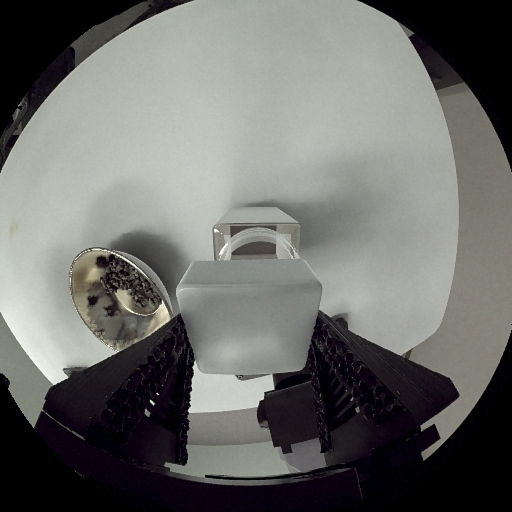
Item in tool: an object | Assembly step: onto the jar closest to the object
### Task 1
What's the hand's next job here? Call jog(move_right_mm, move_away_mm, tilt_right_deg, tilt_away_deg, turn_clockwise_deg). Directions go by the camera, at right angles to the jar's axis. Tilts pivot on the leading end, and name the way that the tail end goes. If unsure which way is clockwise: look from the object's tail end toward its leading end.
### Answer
jog(7.1, -11.6, 0, -2, 0)
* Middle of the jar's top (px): (260, 279)
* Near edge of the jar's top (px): (257, 235)
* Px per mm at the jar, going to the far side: 1.5
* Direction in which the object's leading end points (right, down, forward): [-0.05, -0.37, 0.93]
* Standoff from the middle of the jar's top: 12 mm
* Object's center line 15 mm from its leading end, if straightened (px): (250, 326)
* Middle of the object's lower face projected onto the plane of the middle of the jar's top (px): (249, 297)
